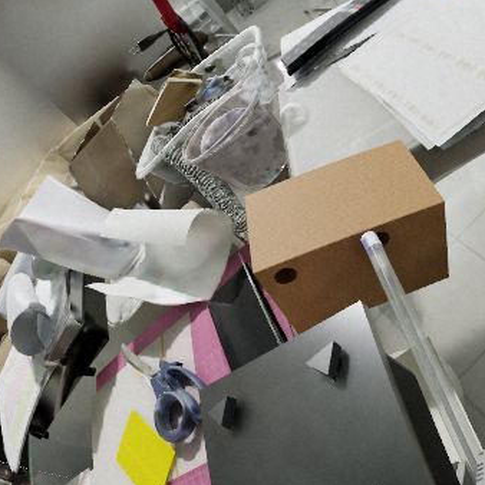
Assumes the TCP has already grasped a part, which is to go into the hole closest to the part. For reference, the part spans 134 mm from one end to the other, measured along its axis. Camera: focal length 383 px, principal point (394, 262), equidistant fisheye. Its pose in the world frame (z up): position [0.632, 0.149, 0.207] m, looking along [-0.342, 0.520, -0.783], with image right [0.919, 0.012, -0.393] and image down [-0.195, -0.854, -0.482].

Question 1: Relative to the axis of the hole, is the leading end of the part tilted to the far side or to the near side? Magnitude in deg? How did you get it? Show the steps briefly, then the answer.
Leading end at (368, 237)
50 mm back along its center line: (407, 320)
If it were straight, that would be at (405, 321)
The difference has a component of 0.2 px to the near side
At about 1.2 px/mm, that's 0.2 / 1.2 = 0.2 mm
Its back end leans asin(0.2 / 50) = 0° that way
Final answer: 0°

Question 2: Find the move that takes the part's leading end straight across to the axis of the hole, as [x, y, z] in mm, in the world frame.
[1.9, 0.8, -9.9]

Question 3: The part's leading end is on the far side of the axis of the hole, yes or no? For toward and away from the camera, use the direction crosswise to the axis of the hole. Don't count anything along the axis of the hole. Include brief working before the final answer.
Leading end at (368, 237), hole at (378, 240)
Gap along the axis ≈ 3.7 mm
Pushed straight in, it lands at (366, 232)
Its miss has a component of 12.8 px to the near side
Scale that way ≈ 1.37 px/mm
Offset = 12.8 / 1.37 = 9.3 mm
Final answer: No

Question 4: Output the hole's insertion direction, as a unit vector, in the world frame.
[-0.38, 0.92, 0.00]

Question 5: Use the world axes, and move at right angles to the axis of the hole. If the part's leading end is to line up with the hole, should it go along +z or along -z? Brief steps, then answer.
Move right ≈ 3.8 mm, along [0.91, 0.38, -0.18]
Move to the far side ≈ 9.4 mm, along [-0.16, -0.07, -0.98]
z: 3.8 × -0.18 + 9.4 × -0.98 = -9.9 mm
Final answer: -z
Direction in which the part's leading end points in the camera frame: [-0.35, -0.71, 0.61]
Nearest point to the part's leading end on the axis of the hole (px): (380, 245)
